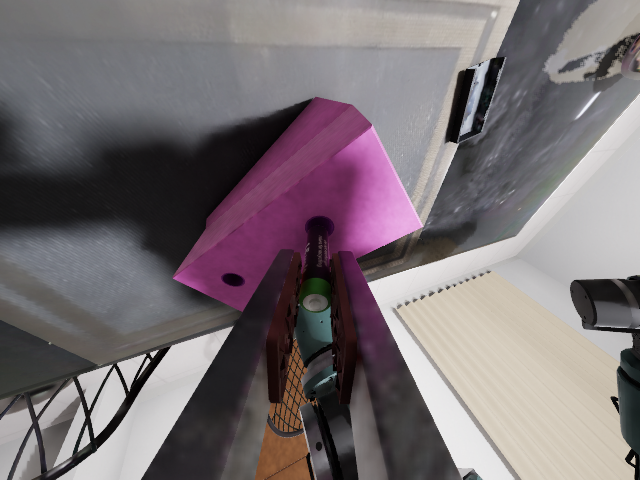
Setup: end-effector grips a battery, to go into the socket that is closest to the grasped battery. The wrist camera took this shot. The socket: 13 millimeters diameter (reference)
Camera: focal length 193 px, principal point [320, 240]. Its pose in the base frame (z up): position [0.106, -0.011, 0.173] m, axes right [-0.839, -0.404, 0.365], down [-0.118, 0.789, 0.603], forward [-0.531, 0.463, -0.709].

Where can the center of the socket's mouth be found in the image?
[319, 227]

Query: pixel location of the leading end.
[317, 234]

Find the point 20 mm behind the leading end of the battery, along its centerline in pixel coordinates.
[316, 257]

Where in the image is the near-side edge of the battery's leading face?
[317, 224]

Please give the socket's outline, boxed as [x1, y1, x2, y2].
[306, 217, 332, 237]

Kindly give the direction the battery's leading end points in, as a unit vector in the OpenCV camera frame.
[0.01, -0.51, 0.86]

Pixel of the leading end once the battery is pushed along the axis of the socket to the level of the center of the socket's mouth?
[317, 230]

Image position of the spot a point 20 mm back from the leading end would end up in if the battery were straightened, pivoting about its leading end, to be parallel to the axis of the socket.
[317, 264]

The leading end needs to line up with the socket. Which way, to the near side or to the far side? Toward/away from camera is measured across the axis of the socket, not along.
near side

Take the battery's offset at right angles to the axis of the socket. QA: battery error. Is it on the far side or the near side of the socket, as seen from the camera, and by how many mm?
Far side, 1.6 mm

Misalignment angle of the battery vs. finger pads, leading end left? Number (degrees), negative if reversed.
0

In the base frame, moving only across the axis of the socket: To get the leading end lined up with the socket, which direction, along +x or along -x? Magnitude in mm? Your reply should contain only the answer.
0.1 mm -x

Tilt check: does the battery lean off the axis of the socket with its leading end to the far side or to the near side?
far side

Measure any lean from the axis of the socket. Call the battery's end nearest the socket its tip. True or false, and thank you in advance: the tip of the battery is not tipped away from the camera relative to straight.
False

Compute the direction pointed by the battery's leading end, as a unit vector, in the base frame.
[-0.40, -0.01, -0.92]

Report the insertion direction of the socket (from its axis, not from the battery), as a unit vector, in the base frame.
[-0.31, -0.17, -0.94]

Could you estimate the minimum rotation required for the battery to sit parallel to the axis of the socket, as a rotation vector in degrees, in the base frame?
[-8, -5, 4]
